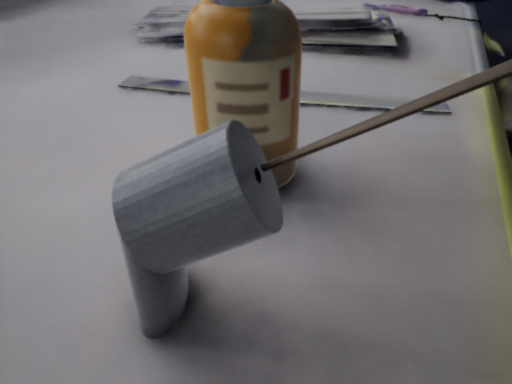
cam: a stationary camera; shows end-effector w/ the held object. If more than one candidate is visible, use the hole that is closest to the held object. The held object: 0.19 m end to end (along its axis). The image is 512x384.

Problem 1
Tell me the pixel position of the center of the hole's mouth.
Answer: [257, 175]
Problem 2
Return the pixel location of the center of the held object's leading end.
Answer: [262, 168]
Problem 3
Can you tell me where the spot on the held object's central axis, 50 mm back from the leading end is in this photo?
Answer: [396, 113]
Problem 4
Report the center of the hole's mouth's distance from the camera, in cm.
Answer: 15.2 cm
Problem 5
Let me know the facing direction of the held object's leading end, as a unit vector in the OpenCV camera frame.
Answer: [-0.84, 0.32, 0.44]
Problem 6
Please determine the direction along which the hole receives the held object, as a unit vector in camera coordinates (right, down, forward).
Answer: [-0.89, 0.35, 0.29]
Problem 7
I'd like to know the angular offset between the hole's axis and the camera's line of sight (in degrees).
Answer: 74.1 degrees
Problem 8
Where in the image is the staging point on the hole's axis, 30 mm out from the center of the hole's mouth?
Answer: [335, 143]
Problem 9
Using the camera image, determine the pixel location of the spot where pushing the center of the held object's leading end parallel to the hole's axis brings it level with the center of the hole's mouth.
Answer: [257, 170]
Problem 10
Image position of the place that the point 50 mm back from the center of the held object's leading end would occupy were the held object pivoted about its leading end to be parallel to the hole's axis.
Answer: [396, 112]
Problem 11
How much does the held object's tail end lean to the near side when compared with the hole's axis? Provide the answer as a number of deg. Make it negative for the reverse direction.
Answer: 9.0
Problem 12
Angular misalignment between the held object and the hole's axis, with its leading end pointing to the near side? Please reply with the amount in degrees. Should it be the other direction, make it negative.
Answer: -9.0
